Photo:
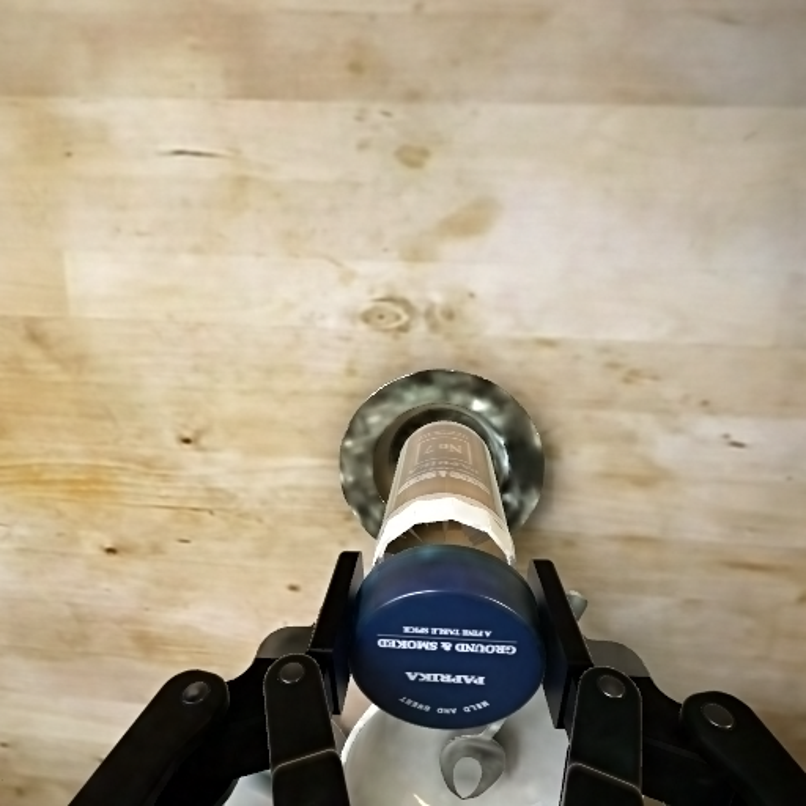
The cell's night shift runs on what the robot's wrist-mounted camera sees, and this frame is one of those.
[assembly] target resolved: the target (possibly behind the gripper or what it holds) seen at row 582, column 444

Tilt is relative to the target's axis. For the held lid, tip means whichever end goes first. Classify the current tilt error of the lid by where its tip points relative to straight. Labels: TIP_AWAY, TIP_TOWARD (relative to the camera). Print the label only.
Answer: TIP_TOWARD
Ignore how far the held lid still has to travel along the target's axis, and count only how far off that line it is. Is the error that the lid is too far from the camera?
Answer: Yes
